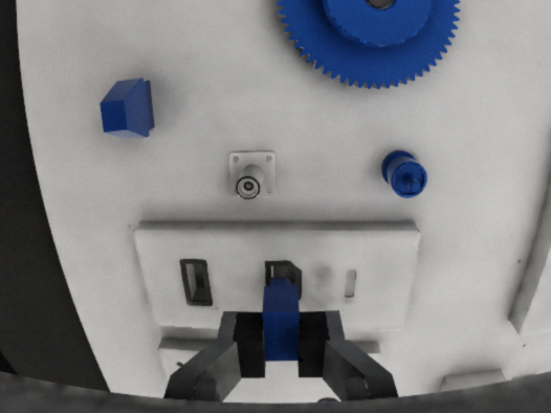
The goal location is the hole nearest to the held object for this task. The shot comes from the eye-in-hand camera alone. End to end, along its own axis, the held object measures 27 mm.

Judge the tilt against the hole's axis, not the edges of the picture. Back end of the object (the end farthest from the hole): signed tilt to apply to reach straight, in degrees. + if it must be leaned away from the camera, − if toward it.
4°

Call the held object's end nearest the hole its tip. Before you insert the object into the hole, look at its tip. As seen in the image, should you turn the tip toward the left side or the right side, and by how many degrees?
The right side, 2 degrees
